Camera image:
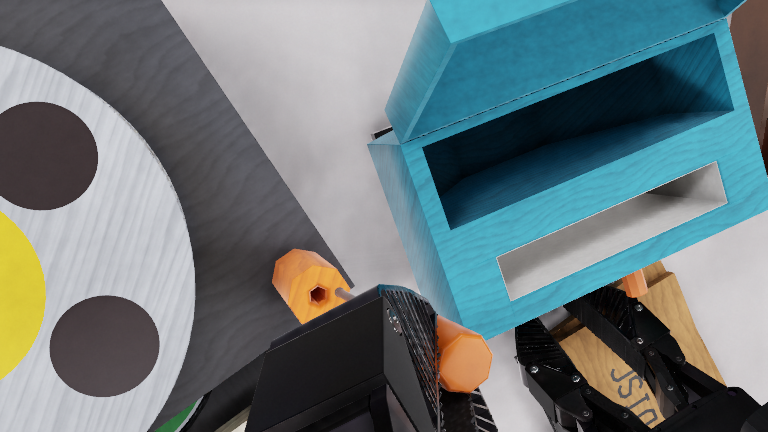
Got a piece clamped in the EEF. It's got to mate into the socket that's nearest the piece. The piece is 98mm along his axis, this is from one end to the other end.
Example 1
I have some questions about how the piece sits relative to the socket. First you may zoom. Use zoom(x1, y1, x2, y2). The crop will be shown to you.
zoom(290, 220, 390, 320)
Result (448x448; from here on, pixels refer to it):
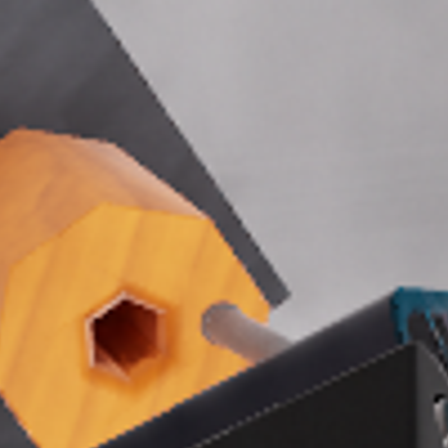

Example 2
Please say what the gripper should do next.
Tilt the piece's tail end 5° left, pivoting on its leading end. Move the piece 4.4 mm left and 3.9 mm toward the bottom of the picture. Then slide it straight in.

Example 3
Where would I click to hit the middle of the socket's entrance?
[131, 342]

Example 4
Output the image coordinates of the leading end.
[215, 320]

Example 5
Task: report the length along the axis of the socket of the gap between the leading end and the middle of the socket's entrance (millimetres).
12.1 mm

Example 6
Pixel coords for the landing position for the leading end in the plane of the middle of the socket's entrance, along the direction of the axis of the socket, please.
[184, 291]
